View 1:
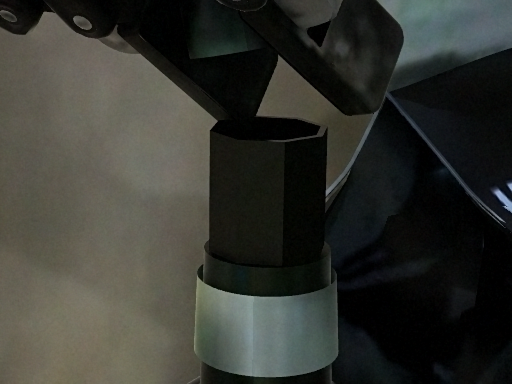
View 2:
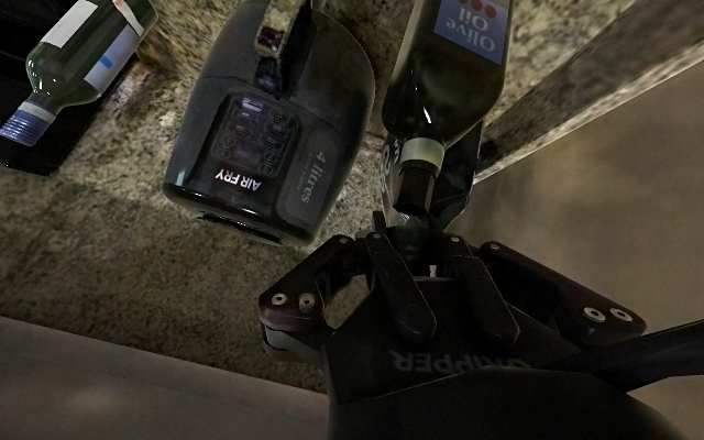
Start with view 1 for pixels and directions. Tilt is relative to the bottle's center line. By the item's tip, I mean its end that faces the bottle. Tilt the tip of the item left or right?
Left
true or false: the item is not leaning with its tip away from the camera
true
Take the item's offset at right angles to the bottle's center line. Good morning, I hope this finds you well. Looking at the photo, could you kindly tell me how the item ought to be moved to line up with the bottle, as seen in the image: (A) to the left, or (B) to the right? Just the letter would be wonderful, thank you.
B
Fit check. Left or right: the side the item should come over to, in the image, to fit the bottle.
Right
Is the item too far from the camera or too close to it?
Too close to the camera, by 3 mm.
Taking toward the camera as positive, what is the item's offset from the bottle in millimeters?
3 mm
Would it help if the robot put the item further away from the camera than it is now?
Yes
